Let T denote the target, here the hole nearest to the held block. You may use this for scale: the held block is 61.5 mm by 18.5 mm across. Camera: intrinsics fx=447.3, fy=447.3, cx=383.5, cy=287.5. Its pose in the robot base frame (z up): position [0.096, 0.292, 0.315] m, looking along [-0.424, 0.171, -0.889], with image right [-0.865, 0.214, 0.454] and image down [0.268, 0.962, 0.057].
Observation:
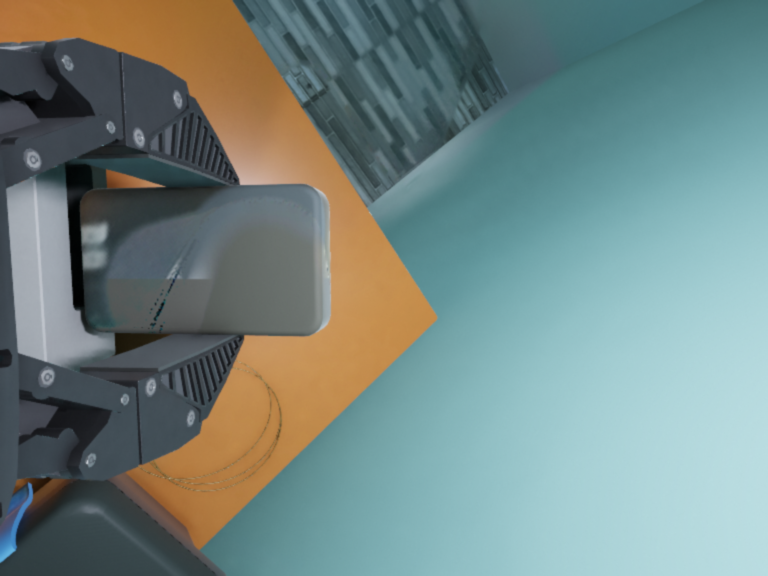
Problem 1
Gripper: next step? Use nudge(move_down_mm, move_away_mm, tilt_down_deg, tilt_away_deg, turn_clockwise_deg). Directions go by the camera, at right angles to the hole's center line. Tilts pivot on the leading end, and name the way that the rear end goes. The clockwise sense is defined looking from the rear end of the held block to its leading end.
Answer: nudge(-11.4, 2.0, 0, 16, 0)

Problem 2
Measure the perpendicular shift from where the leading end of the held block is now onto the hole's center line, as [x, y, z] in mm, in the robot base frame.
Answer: [-3.2, -11.0, -1.6]

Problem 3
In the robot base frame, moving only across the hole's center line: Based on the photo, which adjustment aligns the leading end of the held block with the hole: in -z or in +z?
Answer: -z

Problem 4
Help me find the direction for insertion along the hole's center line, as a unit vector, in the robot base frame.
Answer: [0.92, -0.22, -0.32]

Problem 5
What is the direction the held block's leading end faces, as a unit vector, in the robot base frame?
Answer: [0.80, -0.20, -0.56]

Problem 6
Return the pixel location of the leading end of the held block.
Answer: (95, 261)

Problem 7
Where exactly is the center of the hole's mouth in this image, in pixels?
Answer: (83, 235)

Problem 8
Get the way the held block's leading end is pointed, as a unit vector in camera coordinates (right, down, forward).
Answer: [-0.99, -0.01, 0.13]

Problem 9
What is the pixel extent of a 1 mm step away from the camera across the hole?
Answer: 1.2

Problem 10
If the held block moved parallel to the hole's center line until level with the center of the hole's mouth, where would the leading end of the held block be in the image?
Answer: (82, 261)

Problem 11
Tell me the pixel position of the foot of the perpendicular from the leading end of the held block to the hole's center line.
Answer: (96, 235)

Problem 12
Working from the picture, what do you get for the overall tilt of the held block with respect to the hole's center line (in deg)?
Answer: 15.5 deg
